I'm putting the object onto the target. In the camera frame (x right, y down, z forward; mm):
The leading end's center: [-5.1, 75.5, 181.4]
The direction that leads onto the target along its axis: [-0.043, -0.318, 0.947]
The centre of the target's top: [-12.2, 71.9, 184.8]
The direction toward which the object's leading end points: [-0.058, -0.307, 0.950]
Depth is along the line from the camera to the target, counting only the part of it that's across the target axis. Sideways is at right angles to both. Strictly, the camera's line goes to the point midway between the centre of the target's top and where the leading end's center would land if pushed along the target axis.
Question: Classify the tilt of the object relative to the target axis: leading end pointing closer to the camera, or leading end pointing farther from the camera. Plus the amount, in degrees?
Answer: 1° farther
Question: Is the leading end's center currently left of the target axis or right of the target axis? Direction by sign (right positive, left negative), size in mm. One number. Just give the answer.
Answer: 7
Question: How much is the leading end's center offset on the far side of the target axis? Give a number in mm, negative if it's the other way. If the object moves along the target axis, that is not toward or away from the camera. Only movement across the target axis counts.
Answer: 2
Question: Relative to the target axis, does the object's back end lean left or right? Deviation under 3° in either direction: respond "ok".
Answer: ok
